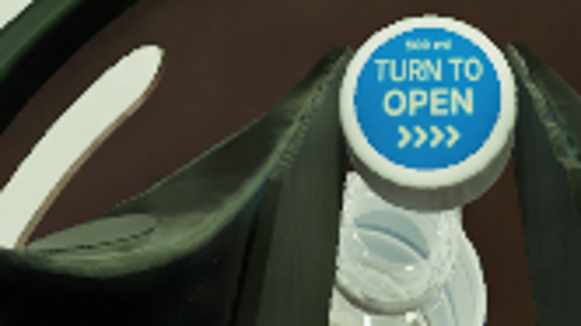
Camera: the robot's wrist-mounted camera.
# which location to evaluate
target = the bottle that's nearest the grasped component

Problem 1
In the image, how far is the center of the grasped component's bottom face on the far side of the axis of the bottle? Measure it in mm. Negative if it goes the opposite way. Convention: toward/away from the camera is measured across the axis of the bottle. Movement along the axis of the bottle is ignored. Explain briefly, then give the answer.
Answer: Lower end at (430, 124), bottle at (403, 209)
Gap along the axis ≈ 32.7 mm
Pushed straight on, it lands at (400, 202)
Its miss has a component of 5.4 px away from the camera
Scale that way ≈ 4.57 px/mm
Offset = 5.4 / 4.57 = 1.2 mm
=> 1.2
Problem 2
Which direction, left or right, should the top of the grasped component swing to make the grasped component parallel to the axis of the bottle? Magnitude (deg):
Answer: Right, 8°
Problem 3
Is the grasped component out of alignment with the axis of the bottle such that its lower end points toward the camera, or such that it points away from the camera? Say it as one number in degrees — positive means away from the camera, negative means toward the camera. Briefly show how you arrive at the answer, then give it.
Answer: If it were straight, the grasped component would be seen about 32° from end-on
It's seen about 18° from end-on
Its top leans 32 - 18 = 14° toward the camera, so its lower end points away from the camera
=> 14
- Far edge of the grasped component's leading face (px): (456, 48)
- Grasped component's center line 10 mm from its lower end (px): (428, 105)
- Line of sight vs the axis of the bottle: 25°
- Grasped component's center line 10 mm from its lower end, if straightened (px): (441, 94)
